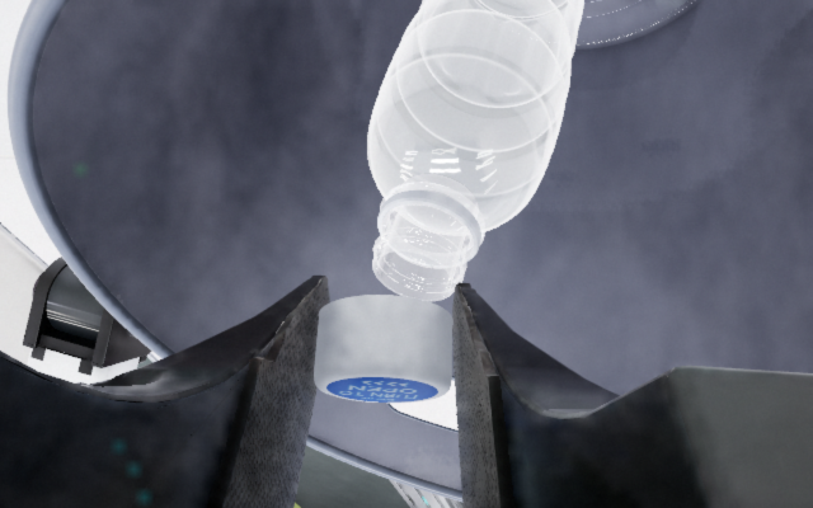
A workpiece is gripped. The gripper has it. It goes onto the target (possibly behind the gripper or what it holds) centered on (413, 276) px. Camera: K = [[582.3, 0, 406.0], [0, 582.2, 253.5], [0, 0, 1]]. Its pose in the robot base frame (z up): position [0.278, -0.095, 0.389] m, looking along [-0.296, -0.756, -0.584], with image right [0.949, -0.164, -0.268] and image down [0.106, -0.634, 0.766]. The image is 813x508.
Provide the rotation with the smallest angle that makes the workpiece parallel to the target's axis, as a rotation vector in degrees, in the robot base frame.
[-14, -11, 0]
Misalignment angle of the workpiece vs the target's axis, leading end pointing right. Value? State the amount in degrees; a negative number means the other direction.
-16
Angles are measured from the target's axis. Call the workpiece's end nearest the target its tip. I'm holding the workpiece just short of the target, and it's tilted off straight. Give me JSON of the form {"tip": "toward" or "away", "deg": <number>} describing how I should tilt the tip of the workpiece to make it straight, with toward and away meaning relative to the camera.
{"tip": "away", "deg": 9}
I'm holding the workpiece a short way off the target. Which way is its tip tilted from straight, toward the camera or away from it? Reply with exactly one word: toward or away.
toward
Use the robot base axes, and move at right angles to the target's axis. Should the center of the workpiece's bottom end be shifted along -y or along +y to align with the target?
-y
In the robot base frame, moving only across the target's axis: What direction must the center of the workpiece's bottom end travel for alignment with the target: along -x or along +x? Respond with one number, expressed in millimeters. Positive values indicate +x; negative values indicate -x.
-3
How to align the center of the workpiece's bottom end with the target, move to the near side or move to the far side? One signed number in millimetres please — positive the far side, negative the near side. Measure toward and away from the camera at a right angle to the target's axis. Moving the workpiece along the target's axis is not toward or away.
18
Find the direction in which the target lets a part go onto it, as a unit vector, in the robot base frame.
[0.00, 0.00, -1.00]
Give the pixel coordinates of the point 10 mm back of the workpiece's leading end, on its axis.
(383, 361)
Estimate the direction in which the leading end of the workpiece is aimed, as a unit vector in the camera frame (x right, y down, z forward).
[0.03, -0.90, 0.44]
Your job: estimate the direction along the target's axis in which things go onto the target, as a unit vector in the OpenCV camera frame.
[0.27, -0.77, 0.58]
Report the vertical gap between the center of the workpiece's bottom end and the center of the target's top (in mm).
26
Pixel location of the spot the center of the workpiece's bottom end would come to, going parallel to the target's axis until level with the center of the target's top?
(414, 236)
